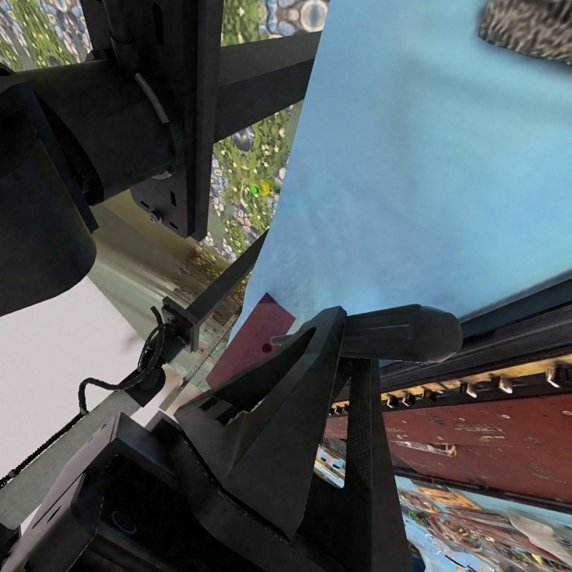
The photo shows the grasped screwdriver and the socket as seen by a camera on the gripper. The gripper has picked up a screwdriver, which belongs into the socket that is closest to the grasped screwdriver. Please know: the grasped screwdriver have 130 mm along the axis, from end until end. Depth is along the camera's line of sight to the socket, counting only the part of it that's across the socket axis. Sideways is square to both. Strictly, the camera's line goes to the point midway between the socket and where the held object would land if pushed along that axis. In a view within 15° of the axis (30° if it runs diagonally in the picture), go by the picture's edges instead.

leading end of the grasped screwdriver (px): (272, 340)
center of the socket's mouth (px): (266, 348)
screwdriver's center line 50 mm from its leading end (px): (309, 338)
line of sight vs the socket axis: 25°
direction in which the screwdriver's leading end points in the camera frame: [-0.47, 0.21, 0.85]
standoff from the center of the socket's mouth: 19.8 mm
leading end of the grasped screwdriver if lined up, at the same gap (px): (277, 352)
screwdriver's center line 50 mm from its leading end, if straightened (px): (308, 352)
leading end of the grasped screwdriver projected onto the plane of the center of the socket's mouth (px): (263, 337)
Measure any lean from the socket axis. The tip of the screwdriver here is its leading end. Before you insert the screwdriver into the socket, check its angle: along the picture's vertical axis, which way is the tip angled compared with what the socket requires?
Down
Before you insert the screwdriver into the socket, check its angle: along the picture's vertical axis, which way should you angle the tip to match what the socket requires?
Up
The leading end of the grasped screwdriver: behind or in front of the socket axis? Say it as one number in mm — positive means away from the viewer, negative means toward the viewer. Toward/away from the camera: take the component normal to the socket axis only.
-6.6
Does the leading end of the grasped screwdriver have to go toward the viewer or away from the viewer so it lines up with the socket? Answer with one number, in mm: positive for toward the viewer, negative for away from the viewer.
-6.6
